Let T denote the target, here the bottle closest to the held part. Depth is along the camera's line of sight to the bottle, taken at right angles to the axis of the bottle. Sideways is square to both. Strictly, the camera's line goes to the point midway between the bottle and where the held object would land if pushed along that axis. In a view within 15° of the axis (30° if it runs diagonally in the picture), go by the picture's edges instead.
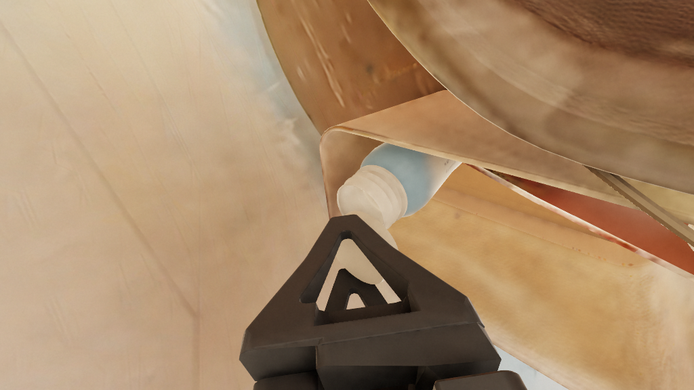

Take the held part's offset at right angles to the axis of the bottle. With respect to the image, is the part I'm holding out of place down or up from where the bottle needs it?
down
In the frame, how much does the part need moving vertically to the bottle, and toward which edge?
16.3 mm, toward the top edge
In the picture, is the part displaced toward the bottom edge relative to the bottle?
Yes
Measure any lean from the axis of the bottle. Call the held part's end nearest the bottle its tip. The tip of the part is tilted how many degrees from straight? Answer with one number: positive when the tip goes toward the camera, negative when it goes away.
+1.6°
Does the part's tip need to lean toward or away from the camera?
It needs to lean away from the camera.
